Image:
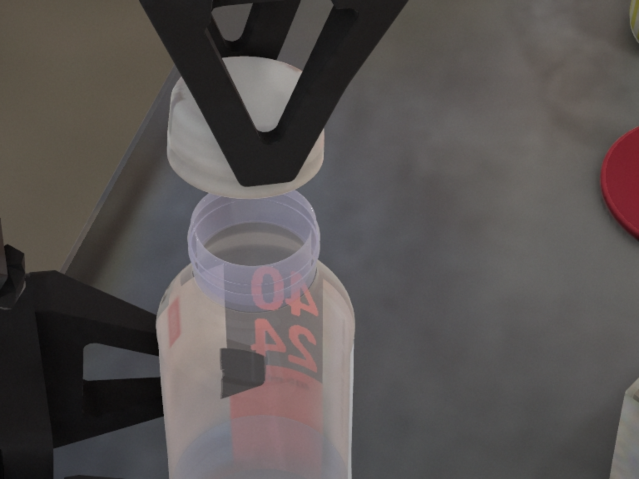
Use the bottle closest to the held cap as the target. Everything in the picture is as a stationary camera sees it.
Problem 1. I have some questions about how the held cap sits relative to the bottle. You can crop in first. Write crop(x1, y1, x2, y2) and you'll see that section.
crop(160, 70, 420, 330)
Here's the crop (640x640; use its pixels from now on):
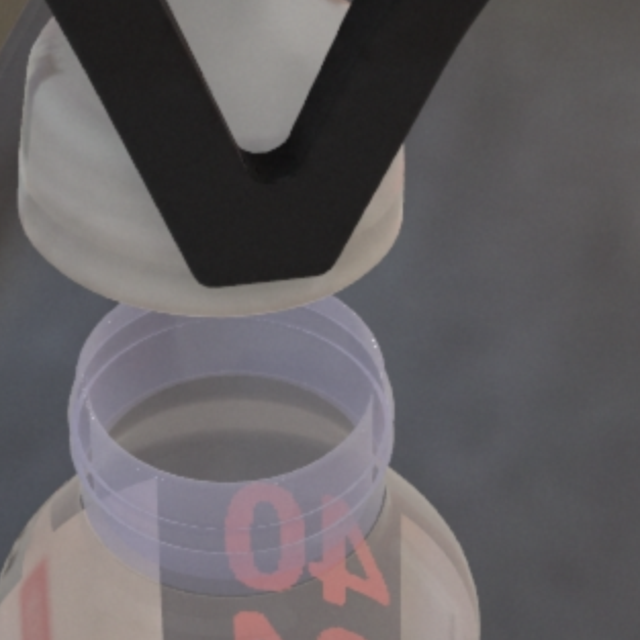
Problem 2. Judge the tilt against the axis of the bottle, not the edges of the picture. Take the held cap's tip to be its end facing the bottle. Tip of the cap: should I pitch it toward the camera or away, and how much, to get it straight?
Away, 10°
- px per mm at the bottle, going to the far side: 6.4
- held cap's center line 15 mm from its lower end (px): (214, 96)
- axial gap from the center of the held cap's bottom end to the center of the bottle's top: 22.3 mm
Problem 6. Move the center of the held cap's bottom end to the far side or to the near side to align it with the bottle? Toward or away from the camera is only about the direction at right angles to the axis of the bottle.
near side
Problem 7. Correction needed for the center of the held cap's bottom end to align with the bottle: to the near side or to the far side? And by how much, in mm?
near side, 2.8 mm
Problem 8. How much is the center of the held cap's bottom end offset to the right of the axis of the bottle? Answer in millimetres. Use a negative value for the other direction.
-1.7
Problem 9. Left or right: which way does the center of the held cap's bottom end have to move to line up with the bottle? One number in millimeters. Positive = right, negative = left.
1.7
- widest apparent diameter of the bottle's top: 313 px
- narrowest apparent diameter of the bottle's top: 223 px
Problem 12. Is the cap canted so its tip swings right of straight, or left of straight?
Left
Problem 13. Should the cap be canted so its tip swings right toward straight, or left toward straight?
Right
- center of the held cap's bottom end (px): (210, 213)
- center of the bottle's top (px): (230, 374)
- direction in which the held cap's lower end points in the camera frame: [-0.05, 0.81, 0.59]
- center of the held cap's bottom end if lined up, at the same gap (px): (226, 230)
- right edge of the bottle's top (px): (386, 370)
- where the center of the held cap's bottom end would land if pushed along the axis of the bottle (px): (214, 357)
